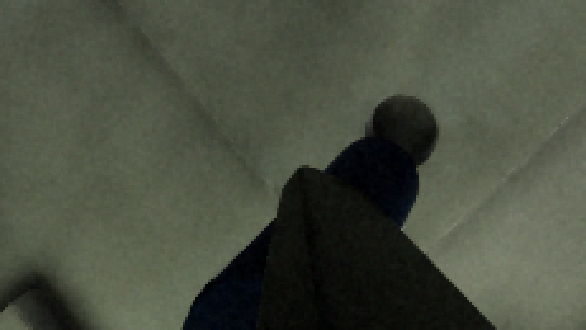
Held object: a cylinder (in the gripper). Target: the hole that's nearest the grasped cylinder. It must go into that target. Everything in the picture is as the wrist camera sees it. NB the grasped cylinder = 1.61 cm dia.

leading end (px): (376, 179)
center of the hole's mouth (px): (401, 132)
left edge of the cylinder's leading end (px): (335, 176)
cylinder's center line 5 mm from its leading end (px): (369, 189)
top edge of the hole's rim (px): (401, 94)
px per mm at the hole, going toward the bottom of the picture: 4.4
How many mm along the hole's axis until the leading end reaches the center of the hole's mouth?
Unclear when looking along the axis: roughly 25 to 41 mm. A look from the side would help.
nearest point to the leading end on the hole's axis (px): (390, 156)
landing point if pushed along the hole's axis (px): (390, 150)
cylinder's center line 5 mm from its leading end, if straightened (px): (373, 186)
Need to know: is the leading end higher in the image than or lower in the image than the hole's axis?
lower
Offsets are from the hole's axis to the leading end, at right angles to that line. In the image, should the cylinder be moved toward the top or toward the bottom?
Top
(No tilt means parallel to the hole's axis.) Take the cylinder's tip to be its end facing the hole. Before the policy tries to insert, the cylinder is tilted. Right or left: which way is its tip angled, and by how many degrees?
Right, 9.3 degrees
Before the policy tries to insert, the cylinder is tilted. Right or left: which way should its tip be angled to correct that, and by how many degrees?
Left, 9.3 degrees
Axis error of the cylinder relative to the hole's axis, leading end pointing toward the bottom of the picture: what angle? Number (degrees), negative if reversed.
-7.6
